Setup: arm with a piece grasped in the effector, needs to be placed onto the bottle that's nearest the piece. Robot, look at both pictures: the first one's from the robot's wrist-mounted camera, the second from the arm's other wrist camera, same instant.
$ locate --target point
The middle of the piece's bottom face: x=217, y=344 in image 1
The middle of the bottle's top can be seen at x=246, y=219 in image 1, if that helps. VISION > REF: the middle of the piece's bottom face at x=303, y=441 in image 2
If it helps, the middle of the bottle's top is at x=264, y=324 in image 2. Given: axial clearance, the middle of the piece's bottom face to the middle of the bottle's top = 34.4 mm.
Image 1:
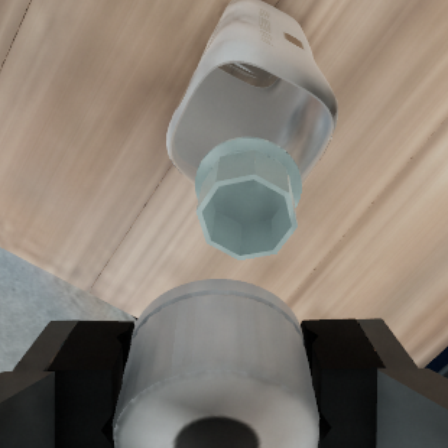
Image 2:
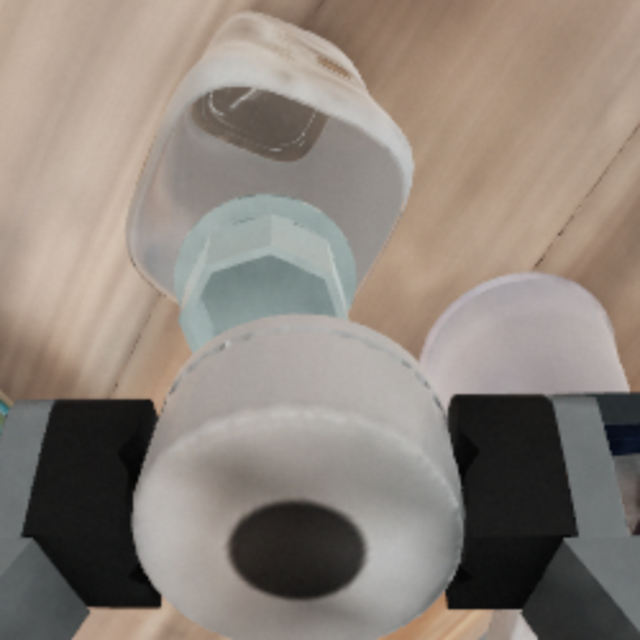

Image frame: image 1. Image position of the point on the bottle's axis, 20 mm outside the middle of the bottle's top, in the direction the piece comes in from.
x=244, y=274
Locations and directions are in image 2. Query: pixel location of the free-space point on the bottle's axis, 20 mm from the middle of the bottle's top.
x=264, y=397
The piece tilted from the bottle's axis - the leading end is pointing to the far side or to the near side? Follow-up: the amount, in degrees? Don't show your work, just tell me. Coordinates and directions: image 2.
1 deg to the far side
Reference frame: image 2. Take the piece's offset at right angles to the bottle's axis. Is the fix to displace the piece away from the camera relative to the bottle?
Yes
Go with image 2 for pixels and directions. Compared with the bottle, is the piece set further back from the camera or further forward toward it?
Further forward
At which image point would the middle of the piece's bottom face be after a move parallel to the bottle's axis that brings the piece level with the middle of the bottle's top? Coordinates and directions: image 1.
x=228, y=230
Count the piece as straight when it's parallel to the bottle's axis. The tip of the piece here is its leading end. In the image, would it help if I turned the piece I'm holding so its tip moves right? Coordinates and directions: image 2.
No
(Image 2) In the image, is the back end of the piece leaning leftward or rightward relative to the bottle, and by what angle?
Leftward, 4°
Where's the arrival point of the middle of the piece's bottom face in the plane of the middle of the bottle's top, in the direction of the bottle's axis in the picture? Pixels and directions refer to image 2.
x=293, y=301
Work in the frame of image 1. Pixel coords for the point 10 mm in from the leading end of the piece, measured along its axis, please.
x=217, y=396
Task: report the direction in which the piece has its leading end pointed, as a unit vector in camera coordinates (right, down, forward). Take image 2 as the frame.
[0.02, -0.60, 0.80]
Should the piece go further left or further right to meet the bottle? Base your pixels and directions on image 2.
left
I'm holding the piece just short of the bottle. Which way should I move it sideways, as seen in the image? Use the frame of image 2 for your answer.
Left.
